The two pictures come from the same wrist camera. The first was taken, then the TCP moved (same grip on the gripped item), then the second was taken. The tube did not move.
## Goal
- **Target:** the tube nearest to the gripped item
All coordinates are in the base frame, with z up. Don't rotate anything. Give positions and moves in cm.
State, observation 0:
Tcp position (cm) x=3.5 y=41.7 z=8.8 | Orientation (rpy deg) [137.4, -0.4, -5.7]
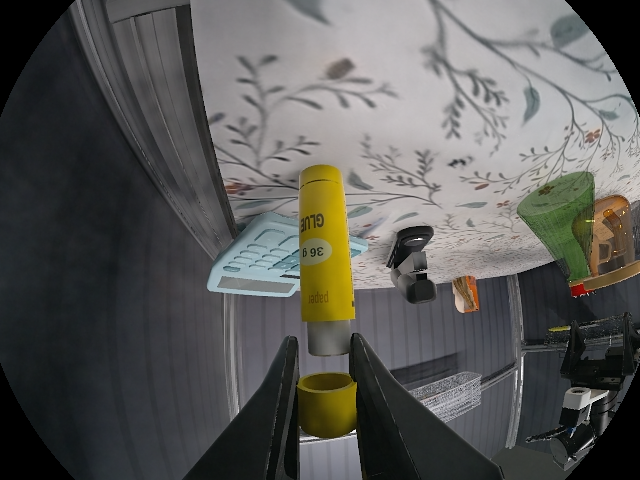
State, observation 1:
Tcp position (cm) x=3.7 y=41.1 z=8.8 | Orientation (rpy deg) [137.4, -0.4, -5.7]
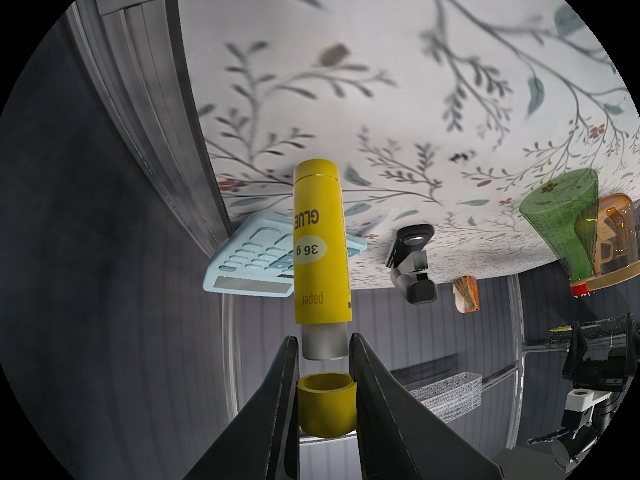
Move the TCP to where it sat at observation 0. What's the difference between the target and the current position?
x=-0.2 y=0.6 z=0.0

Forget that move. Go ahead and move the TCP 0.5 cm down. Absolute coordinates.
x=3.7 y=41.1 z=8.3
